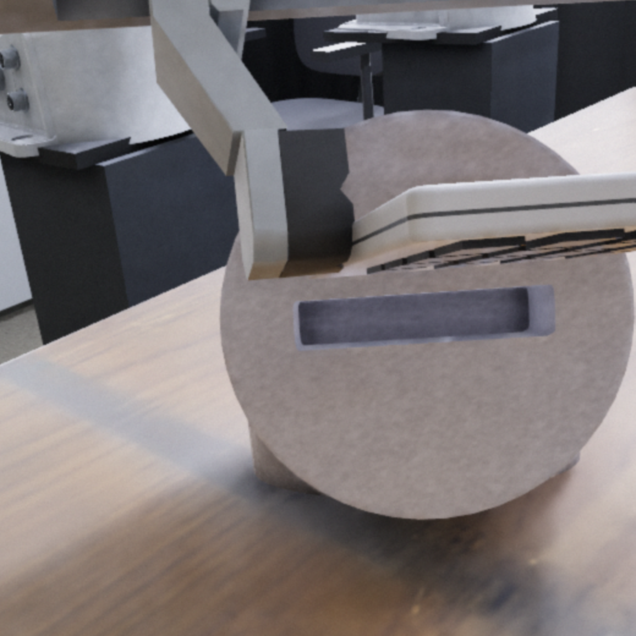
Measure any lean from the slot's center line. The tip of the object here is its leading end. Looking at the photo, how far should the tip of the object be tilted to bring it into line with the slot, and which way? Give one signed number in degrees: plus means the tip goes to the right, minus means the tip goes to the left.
10.1°
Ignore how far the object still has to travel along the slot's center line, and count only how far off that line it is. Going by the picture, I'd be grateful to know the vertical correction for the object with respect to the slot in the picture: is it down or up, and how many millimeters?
Down, 12.9 mm
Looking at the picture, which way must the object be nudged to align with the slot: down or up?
Down
